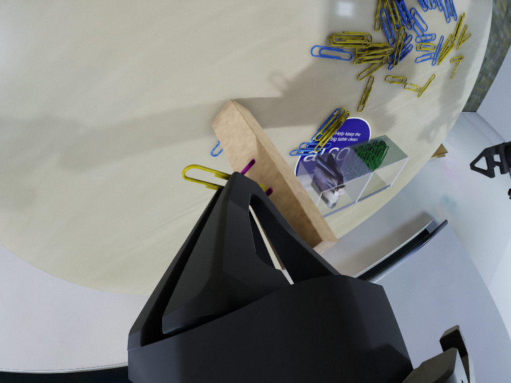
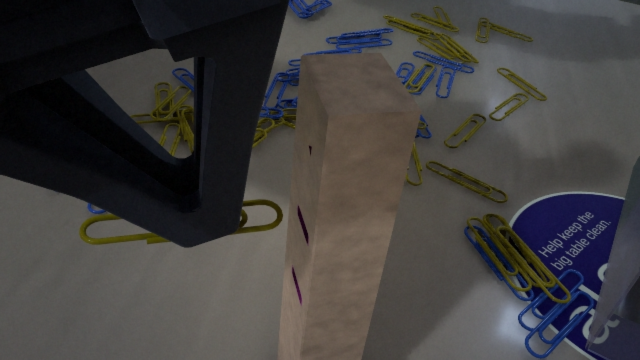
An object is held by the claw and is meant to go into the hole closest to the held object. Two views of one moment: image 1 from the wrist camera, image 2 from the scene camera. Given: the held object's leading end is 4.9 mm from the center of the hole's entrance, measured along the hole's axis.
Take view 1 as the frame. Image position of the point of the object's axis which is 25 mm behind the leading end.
[229, 184]
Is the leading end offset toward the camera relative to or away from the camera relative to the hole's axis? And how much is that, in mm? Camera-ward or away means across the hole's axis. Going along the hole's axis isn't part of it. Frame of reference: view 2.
2 mm away
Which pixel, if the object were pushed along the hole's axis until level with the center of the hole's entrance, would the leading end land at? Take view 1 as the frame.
[269, 194]
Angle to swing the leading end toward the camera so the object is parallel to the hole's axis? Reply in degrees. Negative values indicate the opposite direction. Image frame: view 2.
1
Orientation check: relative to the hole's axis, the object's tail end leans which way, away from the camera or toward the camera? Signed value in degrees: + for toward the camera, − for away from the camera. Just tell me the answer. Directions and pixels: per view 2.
1
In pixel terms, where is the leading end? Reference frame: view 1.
[263, 193]
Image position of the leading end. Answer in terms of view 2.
[282, 212]
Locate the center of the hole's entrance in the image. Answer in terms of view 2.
[302, 224]
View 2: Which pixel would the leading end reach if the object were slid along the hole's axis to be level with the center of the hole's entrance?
[300, 210]
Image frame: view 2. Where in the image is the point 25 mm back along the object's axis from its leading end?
[186, 222]
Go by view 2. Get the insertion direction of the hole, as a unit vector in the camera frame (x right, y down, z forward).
[0.97, -0.08, 0.24]
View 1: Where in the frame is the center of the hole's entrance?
[263, 196]
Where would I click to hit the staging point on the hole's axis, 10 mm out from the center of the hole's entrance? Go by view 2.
[265, 228]
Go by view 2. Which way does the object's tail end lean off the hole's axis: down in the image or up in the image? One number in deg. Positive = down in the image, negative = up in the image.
0
